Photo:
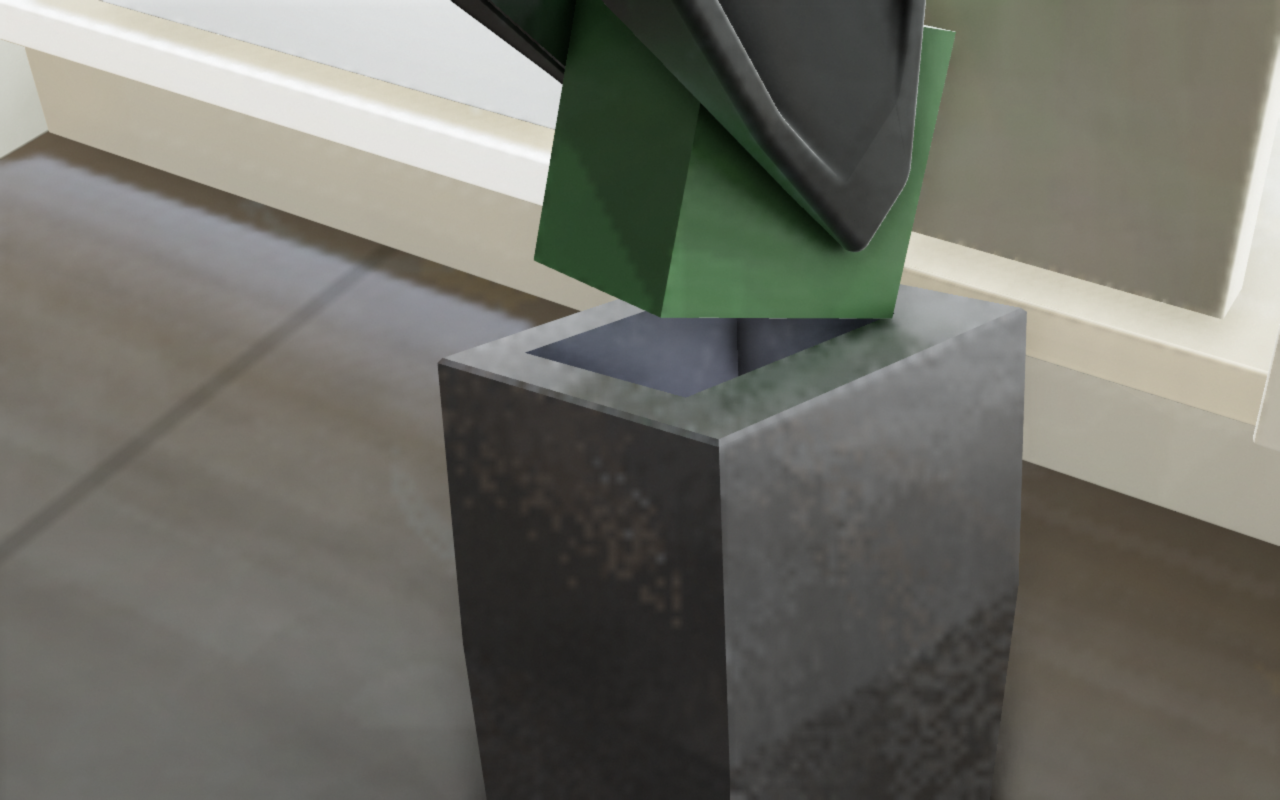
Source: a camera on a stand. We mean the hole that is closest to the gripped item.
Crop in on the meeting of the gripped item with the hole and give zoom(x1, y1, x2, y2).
zoom(380, 0, 1000, 620)
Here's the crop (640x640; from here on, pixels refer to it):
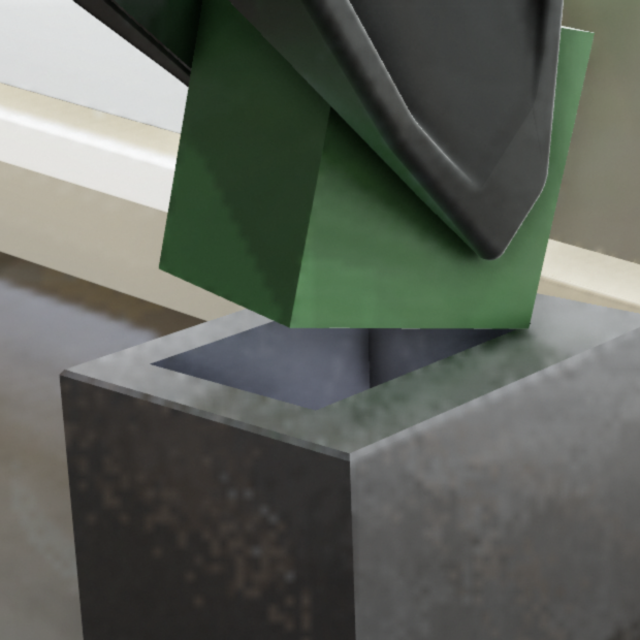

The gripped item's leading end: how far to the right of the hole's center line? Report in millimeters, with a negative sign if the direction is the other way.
+0.4

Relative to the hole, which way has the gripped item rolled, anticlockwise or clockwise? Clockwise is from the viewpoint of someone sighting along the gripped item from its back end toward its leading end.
Clockwise

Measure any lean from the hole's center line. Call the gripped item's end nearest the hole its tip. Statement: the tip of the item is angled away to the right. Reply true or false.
false

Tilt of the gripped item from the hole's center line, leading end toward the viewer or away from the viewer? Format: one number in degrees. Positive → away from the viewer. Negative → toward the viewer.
-5

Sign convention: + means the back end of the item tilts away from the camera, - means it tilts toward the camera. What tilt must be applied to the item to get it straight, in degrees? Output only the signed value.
-5
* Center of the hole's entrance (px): [344, 343]
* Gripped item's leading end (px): [345, 299]
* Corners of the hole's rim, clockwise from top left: [149, 364], [367, 288], [531, 323], [315, 410]
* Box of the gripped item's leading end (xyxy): [158, 268, 529, 329]
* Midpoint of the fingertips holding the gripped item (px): [432, 189]
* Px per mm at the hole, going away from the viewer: 2.5
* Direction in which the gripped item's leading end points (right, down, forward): [-0.18, 0.95, 0.26]
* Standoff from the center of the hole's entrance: 5.6 mm
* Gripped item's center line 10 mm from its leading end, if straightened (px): [343, 219]
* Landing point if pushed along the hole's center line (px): [347, 343]
